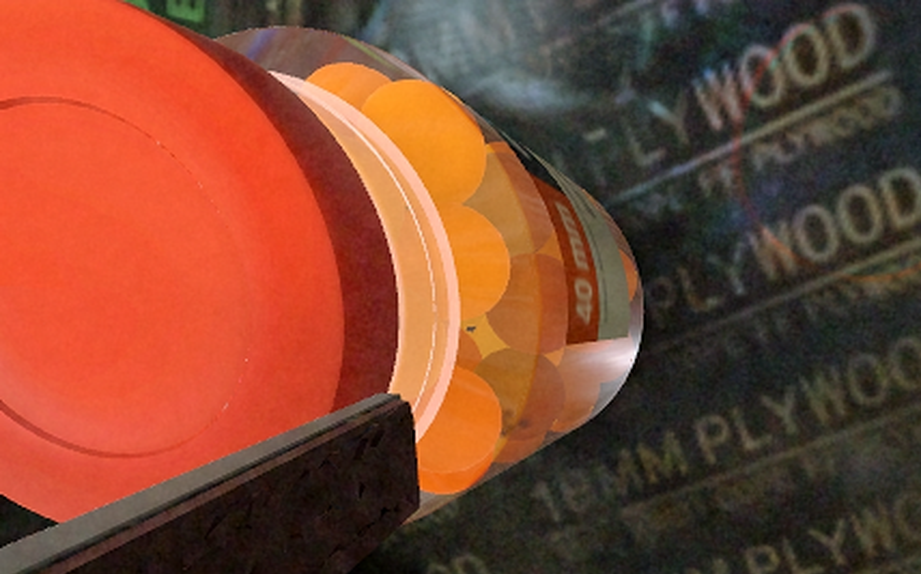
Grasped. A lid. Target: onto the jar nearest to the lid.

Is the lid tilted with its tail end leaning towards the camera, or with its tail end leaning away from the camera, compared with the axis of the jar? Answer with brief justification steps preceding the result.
If it were straight, the lid would be seen about 48° from end-on
It's seen about 45° from end-on
Its tail end leans 48 - 45 = 3° towards the camera, so its leading end points away from the camera
Answer: Towards
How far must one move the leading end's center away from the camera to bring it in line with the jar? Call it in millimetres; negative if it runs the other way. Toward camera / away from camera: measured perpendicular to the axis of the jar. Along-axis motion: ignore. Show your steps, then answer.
Leading end at [167, 290], jar at [201, 296]
Gap along the axis ≈ 7.7 mm
Pushed straight on, it lands at [194, 291]
Its miss has a component of 5.9 px away from the camera
Scale that way ≈ 3.22 px/mm
Offset = 5.9 / 3.22 = 1.8 mm
Answer: -1.8
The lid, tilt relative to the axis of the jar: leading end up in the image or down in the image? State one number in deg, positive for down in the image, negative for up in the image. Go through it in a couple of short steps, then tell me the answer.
Leading end at [167, 290]
20 mm back along its center line: [86, 290]
If it were straight, that would be at [80, 286]
The difference has a component of 3.8 px down in the image
At about 4.49 px/mm, that's 3.8 / 4.49 = 0.8 mm
Its tail end leans asin(0.8 / 20) = 2° that way, so its leading end points up in the image
Answer: -2
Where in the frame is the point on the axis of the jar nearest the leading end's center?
[173, 295]
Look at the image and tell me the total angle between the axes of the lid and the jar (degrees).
4°
